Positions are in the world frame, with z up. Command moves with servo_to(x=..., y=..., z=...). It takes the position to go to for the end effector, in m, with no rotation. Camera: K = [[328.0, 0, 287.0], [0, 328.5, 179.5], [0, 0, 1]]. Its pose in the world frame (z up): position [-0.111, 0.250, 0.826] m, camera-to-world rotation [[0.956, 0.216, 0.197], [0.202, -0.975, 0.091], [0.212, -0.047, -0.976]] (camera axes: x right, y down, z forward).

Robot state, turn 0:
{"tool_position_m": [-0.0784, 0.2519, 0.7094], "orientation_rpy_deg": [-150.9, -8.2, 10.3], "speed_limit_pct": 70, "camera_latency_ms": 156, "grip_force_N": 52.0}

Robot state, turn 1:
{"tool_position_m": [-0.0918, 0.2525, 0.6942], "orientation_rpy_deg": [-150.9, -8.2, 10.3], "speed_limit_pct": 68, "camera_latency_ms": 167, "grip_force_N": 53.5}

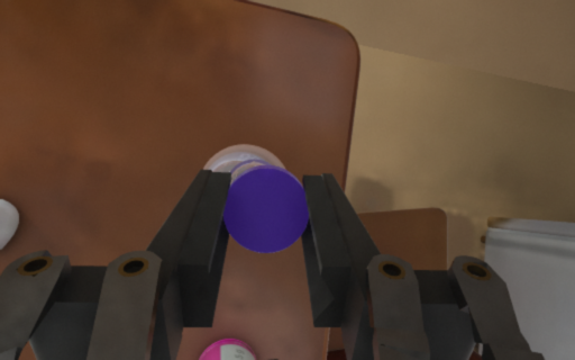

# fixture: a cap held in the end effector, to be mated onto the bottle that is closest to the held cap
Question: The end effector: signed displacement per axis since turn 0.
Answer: [-0.0134, 0.0006, -0.0152]
